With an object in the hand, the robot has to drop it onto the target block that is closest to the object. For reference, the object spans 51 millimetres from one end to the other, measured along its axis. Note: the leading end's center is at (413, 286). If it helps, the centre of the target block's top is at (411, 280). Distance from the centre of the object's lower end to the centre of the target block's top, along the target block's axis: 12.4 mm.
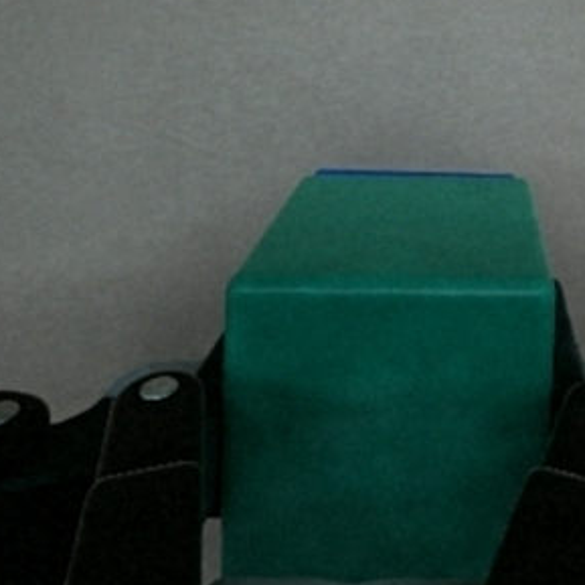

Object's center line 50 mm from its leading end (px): (387, 445)
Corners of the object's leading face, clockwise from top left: (301, 172), (529, 175), (522, 398), (296, 398)
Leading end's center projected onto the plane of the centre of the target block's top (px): (411, 280)
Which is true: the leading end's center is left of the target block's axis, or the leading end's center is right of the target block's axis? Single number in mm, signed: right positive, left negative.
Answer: -0.2
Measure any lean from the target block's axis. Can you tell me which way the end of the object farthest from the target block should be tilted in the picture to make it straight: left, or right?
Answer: Right
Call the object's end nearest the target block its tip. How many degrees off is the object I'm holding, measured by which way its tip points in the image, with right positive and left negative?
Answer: 6.2°
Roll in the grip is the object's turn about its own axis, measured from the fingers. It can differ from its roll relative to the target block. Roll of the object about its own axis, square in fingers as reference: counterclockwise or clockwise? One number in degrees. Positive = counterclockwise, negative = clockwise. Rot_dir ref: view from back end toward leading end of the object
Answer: 1.0
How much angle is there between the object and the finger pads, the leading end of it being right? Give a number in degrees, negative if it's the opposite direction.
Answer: -0.3
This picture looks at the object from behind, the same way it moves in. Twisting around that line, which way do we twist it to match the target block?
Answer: Clockwise.
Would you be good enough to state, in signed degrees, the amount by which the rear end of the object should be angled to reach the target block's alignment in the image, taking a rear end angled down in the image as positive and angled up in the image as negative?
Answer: -19.2°
